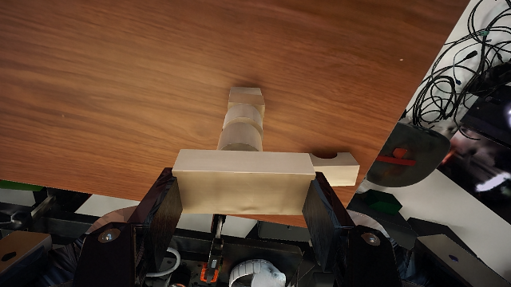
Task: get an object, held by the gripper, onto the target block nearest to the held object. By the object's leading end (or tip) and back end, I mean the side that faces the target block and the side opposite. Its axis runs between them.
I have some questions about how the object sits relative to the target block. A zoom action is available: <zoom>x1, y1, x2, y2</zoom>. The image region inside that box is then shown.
<zoom>130, 70, 330, 270</zoom>
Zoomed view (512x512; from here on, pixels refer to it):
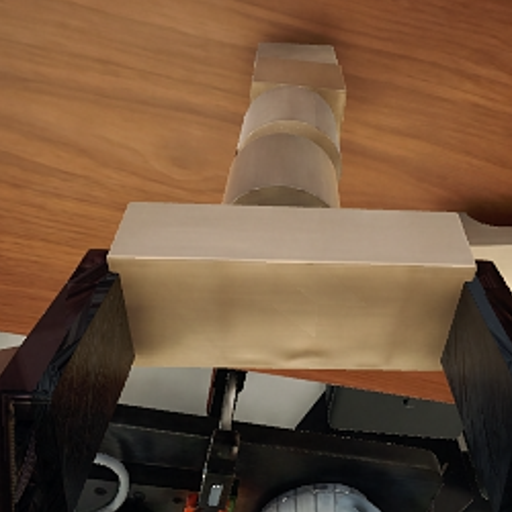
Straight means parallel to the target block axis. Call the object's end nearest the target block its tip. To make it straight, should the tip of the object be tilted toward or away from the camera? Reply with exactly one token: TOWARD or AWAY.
AWAY
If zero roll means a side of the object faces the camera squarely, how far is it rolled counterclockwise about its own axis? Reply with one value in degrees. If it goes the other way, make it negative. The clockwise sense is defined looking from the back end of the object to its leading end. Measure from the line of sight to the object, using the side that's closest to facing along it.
-2
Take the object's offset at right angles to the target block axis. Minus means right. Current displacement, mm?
-3 mm
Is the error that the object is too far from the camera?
No
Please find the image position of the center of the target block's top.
(280, 242)
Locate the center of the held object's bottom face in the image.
(293, 261)
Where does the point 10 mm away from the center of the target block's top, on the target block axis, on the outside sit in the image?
(279, 269)
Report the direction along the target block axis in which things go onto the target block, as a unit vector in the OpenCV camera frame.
[-0.04, -0.47, 0.88]
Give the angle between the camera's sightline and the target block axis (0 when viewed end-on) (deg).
34°
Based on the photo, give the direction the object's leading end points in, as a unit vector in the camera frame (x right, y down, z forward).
[-0.03, -0.60, 0.80]
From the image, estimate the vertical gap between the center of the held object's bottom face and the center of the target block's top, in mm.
13 mm
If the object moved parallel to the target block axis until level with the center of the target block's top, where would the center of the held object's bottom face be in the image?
(293, 226)
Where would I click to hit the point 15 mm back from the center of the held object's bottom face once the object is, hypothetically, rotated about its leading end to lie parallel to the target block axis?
(293, 312)
